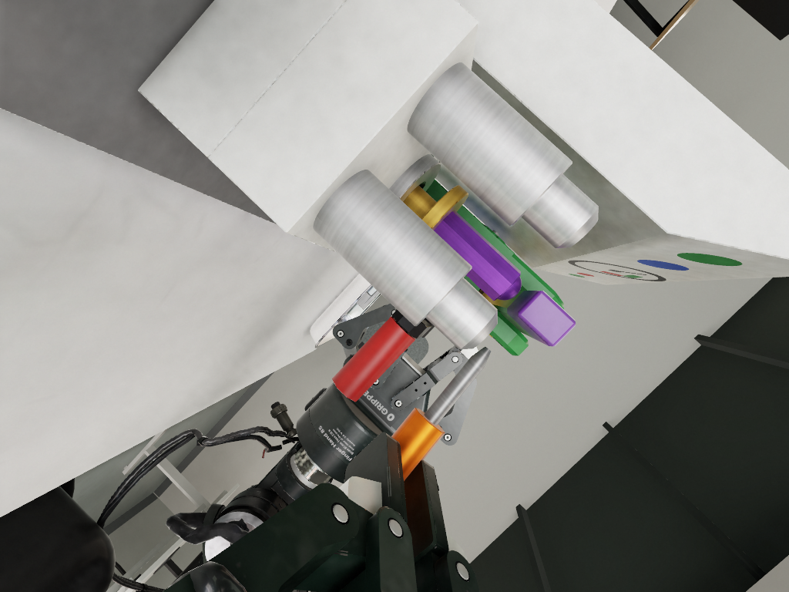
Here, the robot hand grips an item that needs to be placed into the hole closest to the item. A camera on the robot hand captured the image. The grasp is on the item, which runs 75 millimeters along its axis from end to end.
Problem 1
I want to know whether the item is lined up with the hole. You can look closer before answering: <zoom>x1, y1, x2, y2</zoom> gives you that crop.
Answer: <zoom>410, 310, 530, 430</zoom>
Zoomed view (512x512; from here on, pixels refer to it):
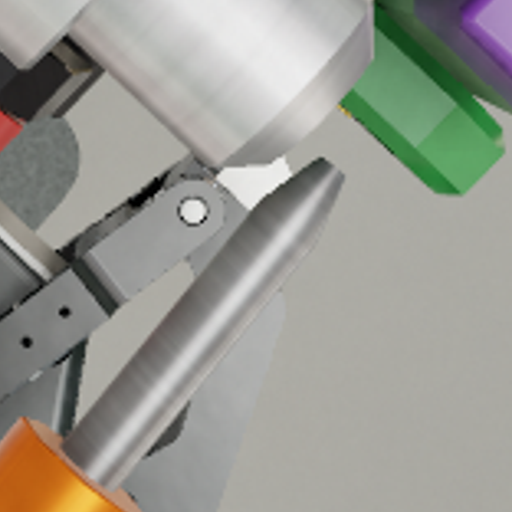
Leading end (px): [333, 166]
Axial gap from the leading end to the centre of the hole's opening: 4.4 mm

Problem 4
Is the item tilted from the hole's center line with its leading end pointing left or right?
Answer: Left
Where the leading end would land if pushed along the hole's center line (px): [369, 129]
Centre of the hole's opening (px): [342, 105]

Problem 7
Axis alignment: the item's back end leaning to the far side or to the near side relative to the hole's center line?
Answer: Near side
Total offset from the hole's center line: 7.8 mm
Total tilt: 6°
